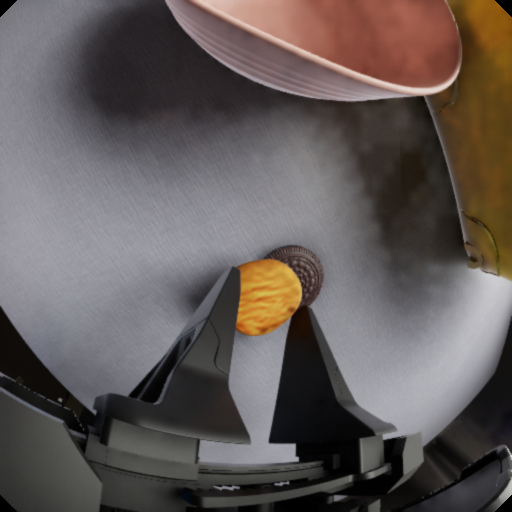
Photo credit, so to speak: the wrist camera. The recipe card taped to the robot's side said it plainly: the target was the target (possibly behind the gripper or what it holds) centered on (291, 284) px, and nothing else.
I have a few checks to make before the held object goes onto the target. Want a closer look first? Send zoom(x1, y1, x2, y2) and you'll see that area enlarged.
zoom(120, 200, 330, 410)
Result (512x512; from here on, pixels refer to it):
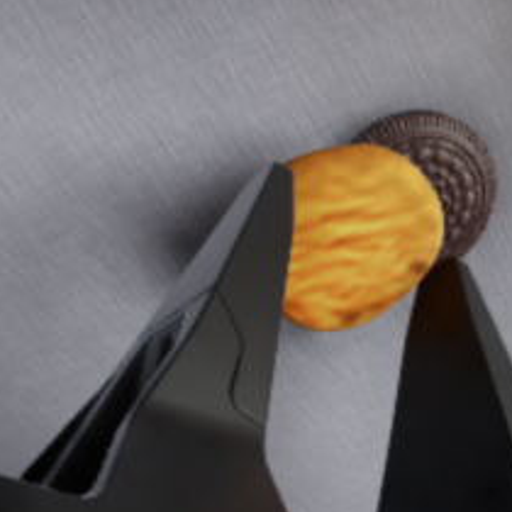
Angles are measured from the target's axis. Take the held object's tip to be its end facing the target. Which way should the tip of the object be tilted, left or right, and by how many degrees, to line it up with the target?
Right, 3 degrees
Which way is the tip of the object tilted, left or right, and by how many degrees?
Left, 3 degrees
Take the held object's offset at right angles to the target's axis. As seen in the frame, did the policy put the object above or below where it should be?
Below
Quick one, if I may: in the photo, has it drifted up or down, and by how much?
Down, 1 mm
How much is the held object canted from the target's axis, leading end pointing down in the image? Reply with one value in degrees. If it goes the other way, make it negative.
-7
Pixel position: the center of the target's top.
[418, 206]
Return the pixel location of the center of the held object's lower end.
[338, 236]
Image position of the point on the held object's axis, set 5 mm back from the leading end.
[345, 248]
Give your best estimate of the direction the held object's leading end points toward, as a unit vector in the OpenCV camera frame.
[-0.26, -0.36, 0.90]
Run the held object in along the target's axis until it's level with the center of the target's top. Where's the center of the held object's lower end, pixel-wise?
[328, 218]
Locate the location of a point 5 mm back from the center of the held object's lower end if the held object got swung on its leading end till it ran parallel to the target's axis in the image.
[343, 246]
